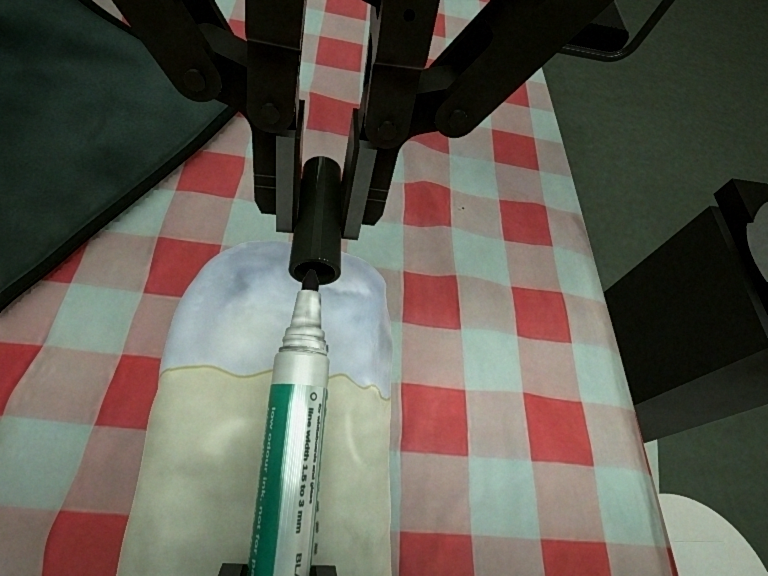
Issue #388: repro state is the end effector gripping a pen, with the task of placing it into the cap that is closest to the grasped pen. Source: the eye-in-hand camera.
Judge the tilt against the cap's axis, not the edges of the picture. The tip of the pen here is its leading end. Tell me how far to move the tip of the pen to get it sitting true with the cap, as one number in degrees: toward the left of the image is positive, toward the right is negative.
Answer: 2°
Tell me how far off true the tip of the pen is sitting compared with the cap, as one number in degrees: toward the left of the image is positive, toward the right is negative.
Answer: -2°
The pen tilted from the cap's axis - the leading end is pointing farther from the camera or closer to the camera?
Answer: closer
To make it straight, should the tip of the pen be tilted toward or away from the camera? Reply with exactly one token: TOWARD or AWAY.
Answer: AWAY
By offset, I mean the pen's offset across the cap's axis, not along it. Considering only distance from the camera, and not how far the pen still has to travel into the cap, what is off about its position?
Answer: It is too close to the camera
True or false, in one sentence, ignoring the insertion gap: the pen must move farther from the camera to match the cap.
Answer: True, it must move farther from the camera.
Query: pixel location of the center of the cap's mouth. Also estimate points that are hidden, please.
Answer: [314, 272]
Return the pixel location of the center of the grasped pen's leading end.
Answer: [312, 269]
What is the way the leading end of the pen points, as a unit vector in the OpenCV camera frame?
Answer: [0.05, -0.95, 0.32]
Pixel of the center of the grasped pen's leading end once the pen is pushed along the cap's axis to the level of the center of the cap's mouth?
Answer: [312, 266]
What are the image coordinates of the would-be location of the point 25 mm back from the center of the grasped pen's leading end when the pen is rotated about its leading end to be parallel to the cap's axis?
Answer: [306, 346]
